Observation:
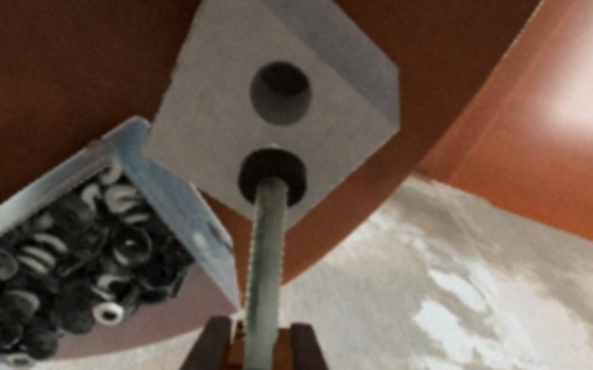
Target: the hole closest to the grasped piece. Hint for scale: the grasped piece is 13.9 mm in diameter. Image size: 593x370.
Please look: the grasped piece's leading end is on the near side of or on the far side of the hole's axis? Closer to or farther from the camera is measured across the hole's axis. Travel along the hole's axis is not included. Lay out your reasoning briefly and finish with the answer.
Leading end at [274, 161], hole at [280, 96]
Gap along the axis ≈ 27.4 mm
Pushed straight in, it lands at [289, 85]
Its miss has a component of 13.1 px to the near side
Scale that way ≈ 4.31 px/mm
Offset = 13.1 / 4.31 = 3.0 mm
Answer: Near side

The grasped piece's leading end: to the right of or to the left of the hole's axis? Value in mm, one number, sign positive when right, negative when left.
1.6

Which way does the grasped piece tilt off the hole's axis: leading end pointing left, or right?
Left

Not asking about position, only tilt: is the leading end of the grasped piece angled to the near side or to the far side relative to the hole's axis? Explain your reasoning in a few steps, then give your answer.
Leading end at [274, 161]
30 mm back along its center line: [263, 291]
If it were straight, that would be at [251, 278]
The difference has a component of 11.6 px to the far side
At about 3.37 px/mm, that's 11.6 / 3.37 = 3.4 mm
Its rear end leans asin(3.4 / 30) = 7° that way, so its leading end points to the near side
Answer: Near side
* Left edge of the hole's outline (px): [249, 87]
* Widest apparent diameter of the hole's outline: 66 px
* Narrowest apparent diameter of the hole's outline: 61 px
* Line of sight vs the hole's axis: 30 degrees
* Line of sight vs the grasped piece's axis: 45 degrees
